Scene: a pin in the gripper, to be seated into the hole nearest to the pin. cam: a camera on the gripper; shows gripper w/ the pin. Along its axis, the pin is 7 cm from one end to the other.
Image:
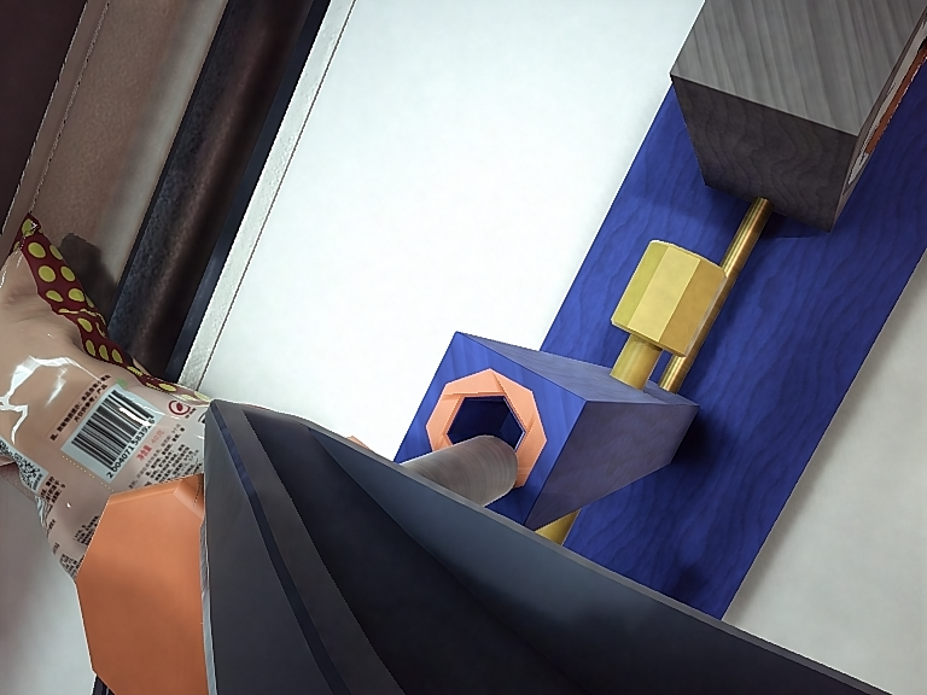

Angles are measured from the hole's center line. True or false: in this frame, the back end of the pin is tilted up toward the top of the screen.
False

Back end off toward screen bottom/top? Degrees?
Toward screen bottom, 6°

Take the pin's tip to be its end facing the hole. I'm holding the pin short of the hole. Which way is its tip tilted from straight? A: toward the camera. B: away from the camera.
A

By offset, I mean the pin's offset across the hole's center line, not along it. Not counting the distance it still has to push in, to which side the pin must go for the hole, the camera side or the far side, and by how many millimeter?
To the far side, 2.9 mm.

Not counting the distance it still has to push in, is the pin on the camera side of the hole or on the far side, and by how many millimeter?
On the camera side, 2.9 mm.

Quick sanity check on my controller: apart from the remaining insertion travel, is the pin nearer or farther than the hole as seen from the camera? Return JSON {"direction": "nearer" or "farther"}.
{"direction": "nearer"}

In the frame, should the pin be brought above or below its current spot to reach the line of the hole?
Above
